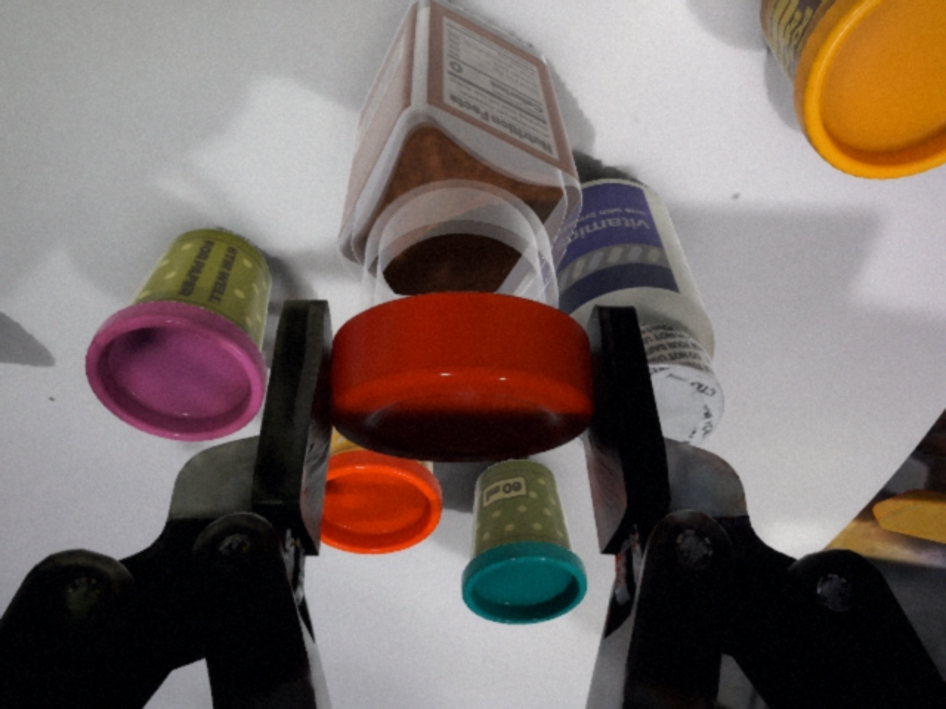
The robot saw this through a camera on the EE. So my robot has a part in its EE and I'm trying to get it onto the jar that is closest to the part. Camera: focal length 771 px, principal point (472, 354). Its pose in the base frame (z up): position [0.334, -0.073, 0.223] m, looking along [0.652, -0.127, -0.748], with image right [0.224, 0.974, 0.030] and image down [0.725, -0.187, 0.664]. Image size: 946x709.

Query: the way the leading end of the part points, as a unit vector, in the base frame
[-0.40, 0.11, -0.91]
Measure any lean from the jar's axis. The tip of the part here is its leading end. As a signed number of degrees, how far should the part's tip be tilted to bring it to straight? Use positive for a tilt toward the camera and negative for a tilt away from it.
-24.2°
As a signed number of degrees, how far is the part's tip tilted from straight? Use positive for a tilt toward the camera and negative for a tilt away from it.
+24.2°
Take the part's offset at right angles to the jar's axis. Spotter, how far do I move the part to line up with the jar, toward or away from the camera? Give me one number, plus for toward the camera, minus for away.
-3.0 mm
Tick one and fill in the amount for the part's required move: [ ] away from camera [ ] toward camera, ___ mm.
Away from camera, 3.0 mm
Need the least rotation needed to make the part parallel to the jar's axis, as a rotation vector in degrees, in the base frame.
[-6, -23, 0]
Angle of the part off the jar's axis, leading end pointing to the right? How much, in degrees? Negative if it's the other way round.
1.1
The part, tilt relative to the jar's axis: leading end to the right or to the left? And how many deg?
right, 1.1 deg
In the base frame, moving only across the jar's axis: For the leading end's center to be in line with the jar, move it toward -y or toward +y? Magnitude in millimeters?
-y, 0.7 mm
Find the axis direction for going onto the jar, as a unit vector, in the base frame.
[0.00, 0.00, -1.00]
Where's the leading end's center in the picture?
(461, 351)
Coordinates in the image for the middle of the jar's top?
(459, 307)
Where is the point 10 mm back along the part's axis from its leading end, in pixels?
(461, 405)
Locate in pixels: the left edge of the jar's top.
(359, 309)
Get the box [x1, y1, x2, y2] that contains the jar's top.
[360, 221, 558, 379]
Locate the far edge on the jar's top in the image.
(461, 379)
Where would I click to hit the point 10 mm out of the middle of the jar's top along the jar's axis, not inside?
(460, 341)
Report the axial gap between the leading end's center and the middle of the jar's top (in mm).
16.3 mm
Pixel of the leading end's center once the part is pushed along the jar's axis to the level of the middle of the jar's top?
(459, 294)
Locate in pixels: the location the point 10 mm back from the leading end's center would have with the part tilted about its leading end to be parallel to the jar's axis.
(462, 392)
